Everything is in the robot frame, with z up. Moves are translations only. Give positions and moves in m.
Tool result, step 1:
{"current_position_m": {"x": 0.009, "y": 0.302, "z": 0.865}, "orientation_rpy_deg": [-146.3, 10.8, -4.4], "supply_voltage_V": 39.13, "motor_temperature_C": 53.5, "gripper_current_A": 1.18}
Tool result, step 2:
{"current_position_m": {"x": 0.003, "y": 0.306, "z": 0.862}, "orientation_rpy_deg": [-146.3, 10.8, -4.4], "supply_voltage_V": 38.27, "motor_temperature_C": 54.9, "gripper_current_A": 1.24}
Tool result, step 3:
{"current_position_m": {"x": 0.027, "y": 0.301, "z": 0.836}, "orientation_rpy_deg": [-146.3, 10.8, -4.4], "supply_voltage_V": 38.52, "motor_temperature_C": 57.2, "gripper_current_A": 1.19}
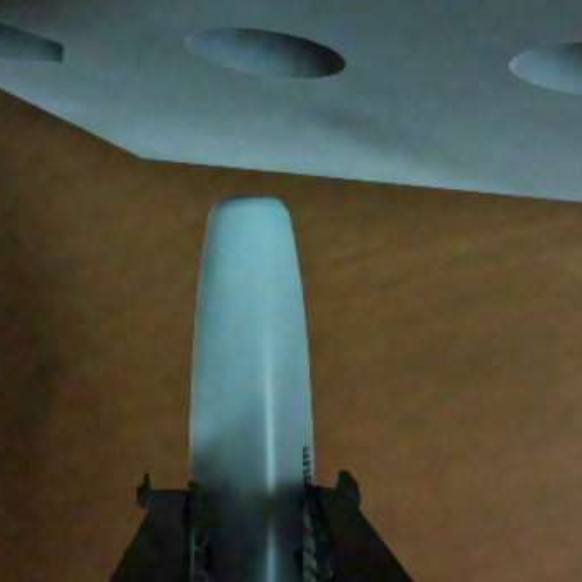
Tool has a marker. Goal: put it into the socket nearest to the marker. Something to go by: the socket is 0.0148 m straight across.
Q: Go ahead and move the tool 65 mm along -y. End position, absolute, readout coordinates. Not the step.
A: {"x": 0.027, "y": 0.236, "z": 0.836}
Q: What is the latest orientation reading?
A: [-146.3, 10.8, -4.4]
